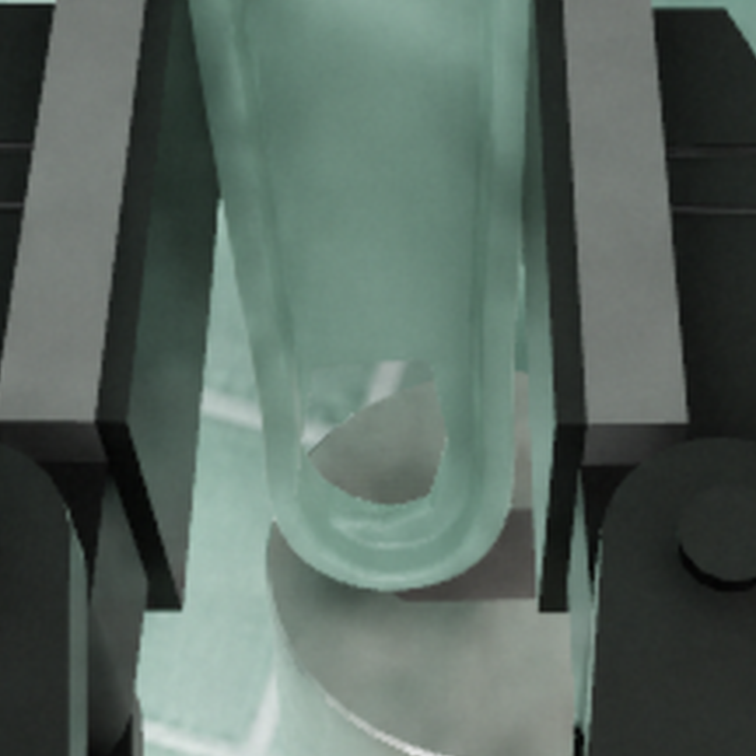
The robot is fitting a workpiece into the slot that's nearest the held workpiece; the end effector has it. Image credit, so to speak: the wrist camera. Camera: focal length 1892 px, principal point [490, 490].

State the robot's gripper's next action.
Shift the workpiece 10.5 mm right and 1.2 mm away from the camera. Then guide it straight in.
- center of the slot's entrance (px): [509, 553]
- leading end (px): [392, 557]
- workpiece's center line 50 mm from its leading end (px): [368, 150]
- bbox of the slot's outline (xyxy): [388, 508, 635, 601]
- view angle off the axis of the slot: 35°
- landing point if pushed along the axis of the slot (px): [392, 560]
